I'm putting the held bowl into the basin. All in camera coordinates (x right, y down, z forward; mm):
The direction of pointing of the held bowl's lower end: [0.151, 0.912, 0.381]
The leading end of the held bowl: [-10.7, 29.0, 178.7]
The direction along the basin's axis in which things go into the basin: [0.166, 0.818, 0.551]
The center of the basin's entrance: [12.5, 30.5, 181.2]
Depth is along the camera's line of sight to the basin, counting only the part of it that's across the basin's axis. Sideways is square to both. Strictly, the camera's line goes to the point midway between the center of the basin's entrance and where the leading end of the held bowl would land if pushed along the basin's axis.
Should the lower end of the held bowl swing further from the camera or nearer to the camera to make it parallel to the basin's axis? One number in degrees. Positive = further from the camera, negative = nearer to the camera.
11

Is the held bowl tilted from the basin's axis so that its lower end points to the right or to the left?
left

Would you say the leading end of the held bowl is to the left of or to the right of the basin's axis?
left
